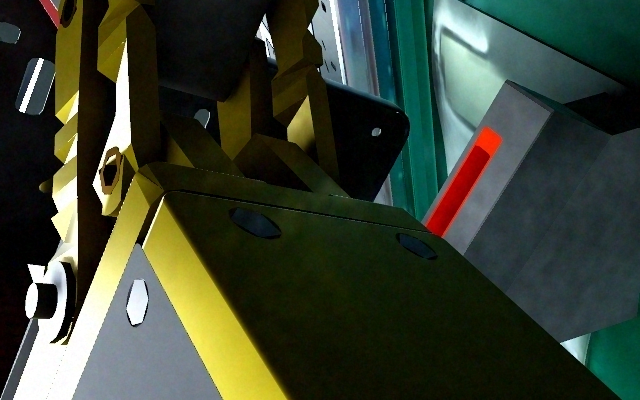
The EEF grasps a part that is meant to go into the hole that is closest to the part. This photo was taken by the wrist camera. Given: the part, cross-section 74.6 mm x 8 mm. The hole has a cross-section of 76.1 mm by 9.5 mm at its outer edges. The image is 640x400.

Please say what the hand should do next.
Tilt the part's back end 4 degrees to the far side, pivoting on its leading end. Move the part 4.0 mm toward the bottom of the picture and 2.7 mm to the far side. Then push it straight in.
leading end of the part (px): (362, 207)
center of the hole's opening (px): (430, 236)
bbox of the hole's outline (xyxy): [378, 143, 490, 322]
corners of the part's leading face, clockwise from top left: (401, 117), (414, 127), (326, 291), (316, 278)
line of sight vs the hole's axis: 49 degrees
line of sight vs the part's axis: 51 degrees
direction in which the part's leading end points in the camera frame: [0.79, 0.18, 0.58]
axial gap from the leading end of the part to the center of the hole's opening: 35.3 mm
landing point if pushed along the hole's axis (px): (438, 227)
